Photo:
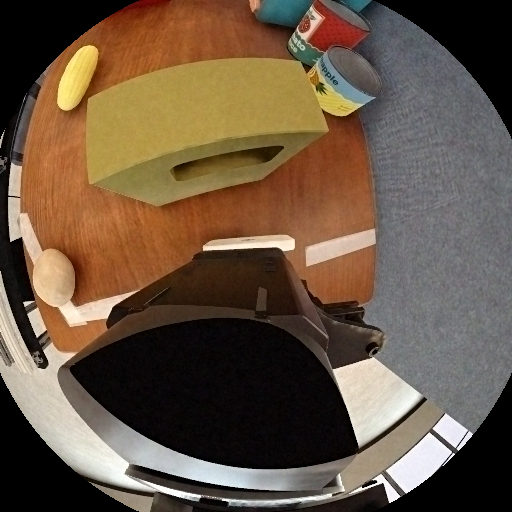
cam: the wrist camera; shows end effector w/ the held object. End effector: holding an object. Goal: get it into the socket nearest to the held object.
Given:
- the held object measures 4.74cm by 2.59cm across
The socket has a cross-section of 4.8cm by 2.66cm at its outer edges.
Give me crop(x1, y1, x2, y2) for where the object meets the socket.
crop(140, 90, 360, 310)
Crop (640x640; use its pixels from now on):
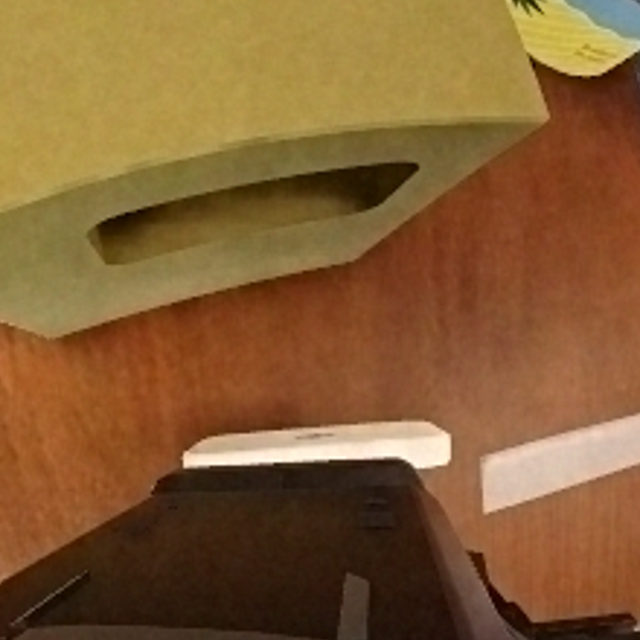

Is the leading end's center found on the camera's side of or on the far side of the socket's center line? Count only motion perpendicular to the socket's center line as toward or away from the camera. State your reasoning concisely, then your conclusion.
Leading end at (315, 435), socket at (252, 211)
Gap along the axis ≈ 38.1 mm
Pushed straight in, it lands at (265, 239)
Its miss has a component of 29.4 px away from the camera
Scale that way ≈ 1.45 px/mm
Offset = 29.4 / 1.45 = 20.3 mm
Final answer: far side

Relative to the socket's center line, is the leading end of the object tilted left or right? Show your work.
Leading end at (315, 435)
10 mm back along its center line: (319, 487)
If it were straight, that would be at (328, 485)
The difference has a component of 8.9 px left
At about 5.25 px/mm, that's 8.9 / 5.25 = 1.7 mm
Its back end leans asin(1.7 / 10) = 10° that way, so its leading end points right
Final answer: right

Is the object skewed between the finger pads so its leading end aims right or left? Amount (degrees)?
Can't tell exactly from this view: somewhere between 3° left and 26° right. A closer look or another angle would help.

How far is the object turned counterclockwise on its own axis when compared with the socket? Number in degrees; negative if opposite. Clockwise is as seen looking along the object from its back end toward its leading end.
12

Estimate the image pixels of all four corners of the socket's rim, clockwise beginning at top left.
(78, 226), (431, 158), (373, 211), (109, 269)

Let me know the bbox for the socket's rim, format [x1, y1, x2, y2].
[78, 158, 431, 269]

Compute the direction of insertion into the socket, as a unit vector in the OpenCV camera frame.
[-0.24, -0.95, -0.22]

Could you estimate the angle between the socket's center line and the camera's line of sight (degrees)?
74°

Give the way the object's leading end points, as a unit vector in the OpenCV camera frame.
[-0.07, -0.97, -0.22]

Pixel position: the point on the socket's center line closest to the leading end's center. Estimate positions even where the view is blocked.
(313, 453)
